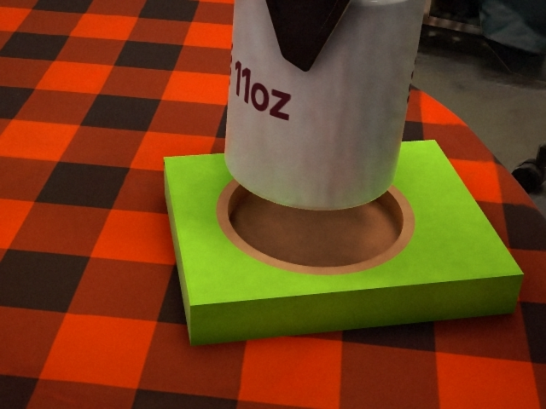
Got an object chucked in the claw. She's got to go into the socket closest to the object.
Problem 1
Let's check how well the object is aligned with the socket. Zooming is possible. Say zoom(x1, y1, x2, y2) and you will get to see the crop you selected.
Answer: zoom(210, 20, 510, 320)
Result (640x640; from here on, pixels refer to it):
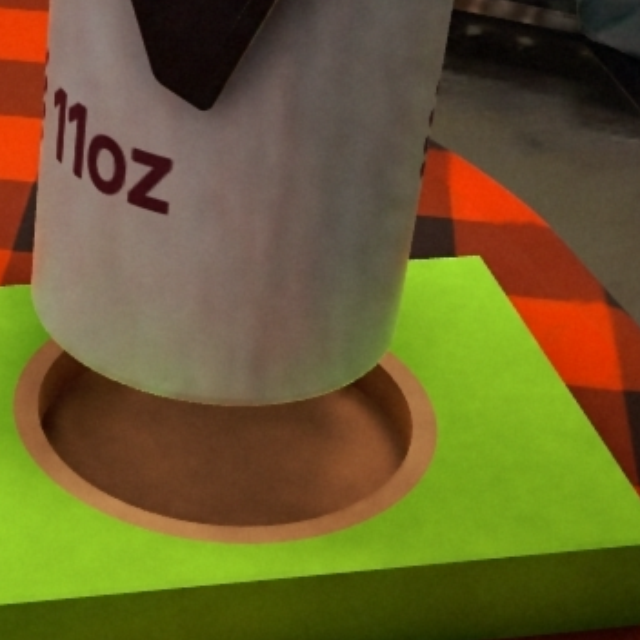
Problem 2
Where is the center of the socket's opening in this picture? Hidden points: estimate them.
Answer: (224, 407)
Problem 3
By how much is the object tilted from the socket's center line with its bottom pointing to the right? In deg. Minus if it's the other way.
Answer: -1.8
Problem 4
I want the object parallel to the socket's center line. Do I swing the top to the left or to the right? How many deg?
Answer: 1.8° left
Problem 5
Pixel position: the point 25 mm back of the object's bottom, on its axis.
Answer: (223, 212)
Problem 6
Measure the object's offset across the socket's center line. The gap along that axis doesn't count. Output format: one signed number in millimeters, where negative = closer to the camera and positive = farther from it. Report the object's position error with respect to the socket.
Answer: 11.7
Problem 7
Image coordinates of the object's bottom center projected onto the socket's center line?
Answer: (230, 340)
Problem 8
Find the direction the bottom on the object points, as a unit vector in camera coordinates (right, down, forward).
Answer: [-0.07, 0.84, 0.54]
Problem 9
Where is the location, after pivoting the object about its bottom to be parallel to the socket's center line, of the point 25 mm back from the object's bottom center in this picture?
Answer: (220, 213)
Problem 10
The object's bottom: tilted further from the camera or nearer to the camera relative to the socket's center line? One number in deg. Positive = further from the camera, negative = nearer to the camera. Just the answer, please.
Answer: -2.0
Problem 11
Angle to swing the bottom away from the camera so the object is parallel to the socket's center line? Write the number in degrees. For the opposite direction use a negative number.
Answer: 2.0
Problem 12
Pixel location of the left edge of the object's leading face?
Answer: (31, 292)
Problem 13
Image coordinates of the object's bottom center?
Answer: (212, 311)
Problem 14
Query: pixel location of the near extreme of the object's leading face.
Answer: (204, 409)
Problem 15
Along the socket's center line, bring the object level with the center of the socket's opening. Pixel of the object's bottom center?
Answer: (207, 377)
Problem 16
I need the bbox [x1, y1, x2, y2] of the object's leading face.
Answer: [34, 225, 389, 410]
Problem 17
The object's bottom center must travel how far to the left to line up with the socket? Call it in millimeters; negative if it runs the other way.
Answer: -4.5
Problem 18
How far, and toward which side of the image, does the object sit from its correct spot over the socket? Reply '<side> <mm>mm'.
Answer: left 4.5mm
